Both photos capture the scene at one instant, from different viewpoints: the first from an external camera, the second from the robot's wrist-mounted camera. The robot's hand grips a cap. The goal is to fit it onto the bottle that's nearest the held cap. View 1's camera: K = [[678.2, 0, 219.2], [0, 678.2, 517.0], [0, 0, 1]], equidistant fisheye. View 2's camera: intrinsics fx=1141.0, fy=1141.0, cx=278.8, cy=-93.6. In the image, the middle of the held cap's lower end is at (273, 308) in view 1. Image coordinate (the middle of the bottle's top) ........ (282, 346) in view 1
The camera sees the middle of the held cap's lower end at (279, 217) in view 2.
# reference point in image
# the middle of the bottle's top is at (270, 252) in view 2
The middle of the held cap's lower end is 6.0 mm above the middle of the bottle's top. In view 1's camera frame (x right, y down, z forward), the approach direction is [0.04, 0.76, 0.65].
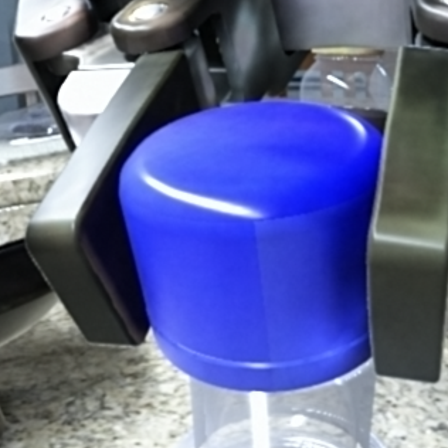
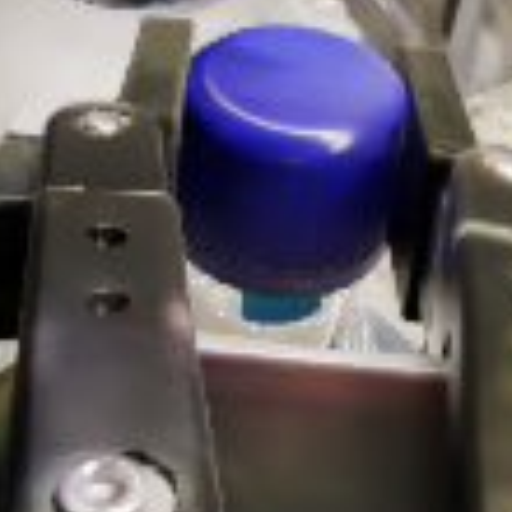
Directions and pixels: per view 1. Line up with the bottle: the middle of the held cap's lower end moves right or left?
right

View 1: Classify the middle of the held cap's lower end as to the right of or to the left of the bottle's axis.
left

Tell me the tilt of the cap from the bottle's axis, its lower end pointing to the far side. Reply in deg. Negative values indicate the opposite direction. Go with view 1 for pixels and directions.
15

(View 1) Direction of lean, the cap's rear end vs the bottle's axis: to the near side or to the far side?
near side

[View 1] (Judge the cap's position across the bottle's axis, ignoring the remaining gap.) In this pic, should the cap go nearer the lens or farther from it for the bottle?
Farther

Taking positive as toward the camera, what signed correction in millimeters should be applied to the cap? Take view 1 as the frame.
-1 mm

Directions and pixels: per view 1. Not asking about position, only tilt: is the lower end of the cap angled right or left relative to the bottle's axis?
right

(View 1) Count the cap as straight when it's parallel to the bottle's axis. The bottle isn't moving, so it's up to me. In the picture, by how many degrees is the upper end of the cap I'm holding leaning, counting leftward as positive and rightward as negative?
4°

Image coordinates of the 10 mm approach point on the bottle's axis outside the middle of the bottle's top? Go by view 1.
(282, 275)

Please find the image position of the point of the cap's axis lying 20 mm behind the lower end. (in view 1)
(256, 167)

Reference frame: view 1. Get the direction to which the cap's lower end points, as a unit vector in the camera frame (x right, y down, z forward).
[0.14, 0.57, 0.81]

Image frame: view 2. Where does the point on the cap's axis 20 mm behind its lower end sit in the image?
(292, 96)

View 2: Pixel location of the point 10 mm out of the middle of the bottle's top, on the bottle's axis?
(275, 211)

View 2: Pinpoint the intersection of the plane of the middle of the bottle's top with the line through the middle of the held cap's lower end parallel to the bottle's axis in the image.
(276, 241)

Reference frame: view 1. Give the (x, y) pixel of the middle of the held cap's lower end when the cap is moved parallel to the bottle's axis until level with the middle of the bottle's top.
(273, 351)

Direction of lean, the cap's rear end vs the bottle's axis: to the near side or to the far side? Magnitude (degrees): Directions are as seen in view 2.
far side, 16°
